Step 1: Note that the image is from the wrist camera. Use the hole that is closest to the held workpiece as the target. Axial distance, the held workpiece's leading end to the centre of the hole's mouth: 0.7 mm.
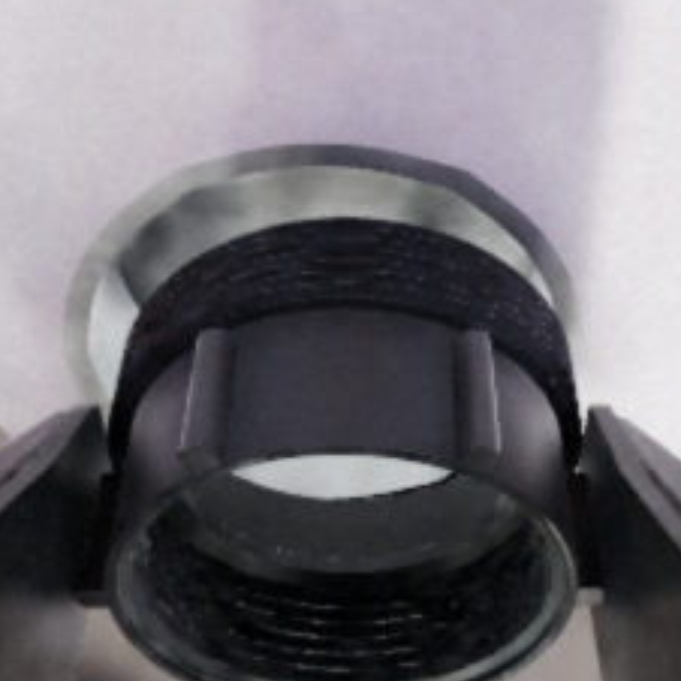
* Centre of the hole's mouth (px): (325, 352)
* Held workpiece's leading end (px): (351, 379)
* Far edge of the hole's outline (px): (324, 501)
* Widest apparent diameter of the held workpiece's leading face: 440 px
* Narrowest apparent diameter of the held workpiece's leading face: 301 px
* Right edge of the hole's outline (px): (558, 354)
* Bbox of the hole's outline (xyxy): [87, 166, 558, 498]
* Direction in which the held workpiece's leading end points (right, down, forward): [-0.02, -0.65, 0.76]
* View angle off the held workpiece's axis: 47.4°
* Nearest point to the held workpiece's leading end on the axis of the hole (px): (325, 355)
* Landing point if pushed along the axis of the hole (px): (351, 376)

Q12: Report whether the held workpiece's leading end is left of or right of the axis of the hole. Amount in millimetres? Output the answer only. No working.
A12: Right, 3.4 mm

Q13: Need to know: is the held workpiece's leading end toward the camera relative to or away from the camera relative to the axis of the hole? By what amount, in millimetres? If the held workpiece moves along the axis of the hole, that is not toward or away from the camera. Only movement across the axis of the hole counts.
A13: Away, 4.3 mm

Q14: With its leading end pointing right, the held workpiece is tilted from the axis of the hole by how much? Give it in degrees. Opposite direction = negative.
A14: 0.9
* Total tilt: 1.3°
